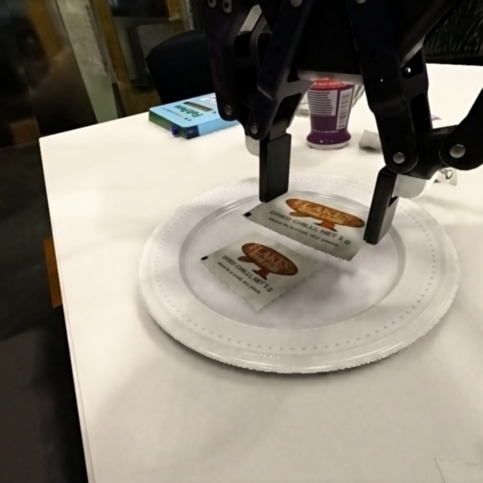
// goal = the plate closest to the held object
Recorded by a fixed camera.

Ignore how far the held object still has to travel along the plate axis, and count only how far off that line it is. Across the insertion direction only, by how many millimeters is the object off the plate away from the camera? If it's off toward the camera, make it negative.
-18 mm
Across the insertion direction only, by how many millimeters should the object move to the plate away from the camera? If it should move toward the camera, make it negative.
+18 mm
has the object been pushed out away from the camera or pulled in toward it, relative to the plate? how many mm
pulled in toward the camera, 18 mm
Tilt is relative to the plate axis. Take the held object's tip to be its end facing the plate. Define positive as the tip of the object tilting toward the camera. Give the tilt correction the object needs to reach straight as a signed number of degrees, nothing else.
-2
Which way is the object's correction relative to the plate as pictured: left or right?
Left
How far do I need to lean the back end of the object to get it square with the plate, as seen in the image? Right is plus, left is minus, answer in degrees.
-5°
